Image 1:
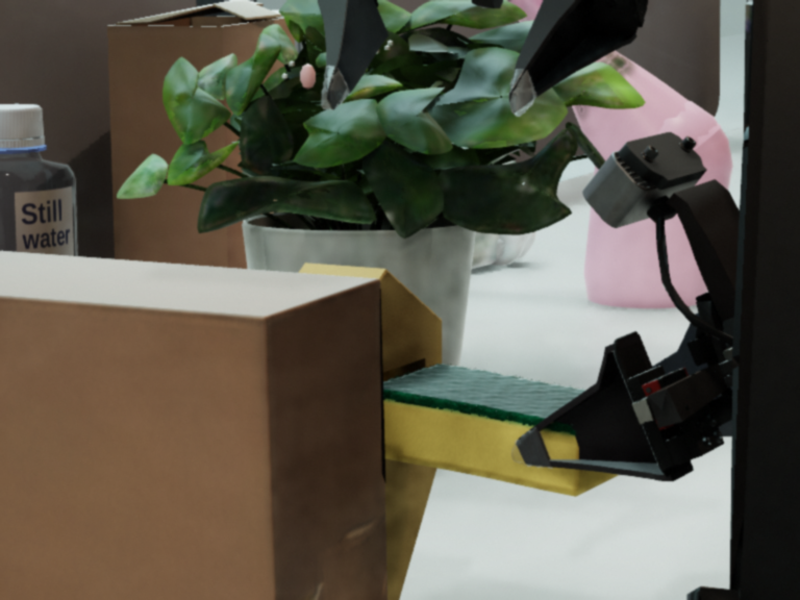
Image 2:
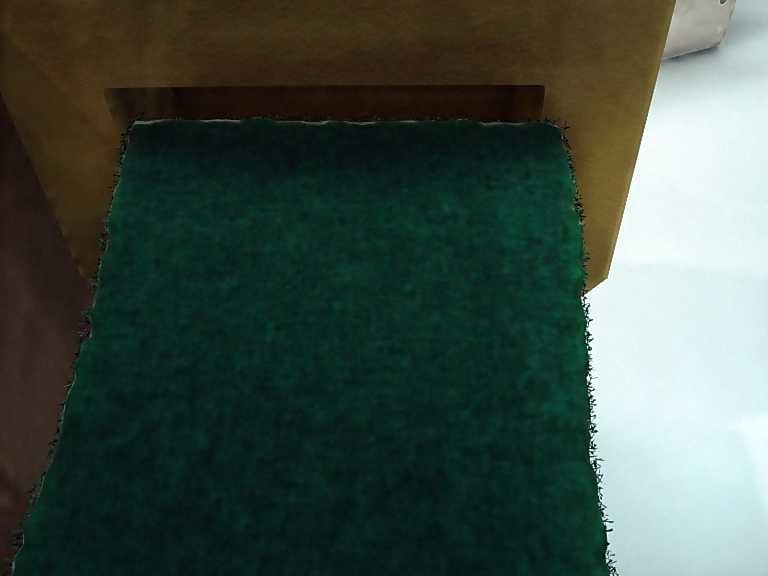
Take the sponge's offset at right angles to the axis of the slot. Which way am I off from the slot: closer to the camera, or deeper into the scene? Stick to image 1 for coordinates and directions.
Deeper into the scene.
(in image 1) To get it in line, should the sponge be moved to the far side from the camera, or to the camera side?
To the camera side, 3.8 mm.
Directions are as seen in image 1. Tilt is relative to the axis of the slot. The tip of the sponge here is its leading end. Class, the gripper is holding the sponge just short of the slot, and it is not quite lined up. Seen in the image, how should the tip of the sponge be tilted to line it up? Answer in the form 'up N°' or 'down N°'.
down 4°
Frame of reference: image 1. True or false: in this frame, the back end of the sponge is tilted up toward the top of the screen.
False
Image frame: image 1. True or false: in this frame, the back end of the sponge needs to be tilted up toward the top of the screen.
True
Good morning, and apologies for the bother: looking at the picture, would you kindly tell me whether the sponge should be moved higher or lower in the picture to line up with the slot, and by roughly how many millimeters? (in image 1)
Lower, by 0.9 mm
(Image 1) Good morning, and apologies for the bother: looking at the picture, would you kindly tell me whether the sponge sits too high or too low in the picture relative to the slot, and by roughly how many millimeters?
Too high, by 0.9 mm
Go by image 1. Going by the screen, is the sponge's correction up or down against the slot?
The correction is down on the screen.
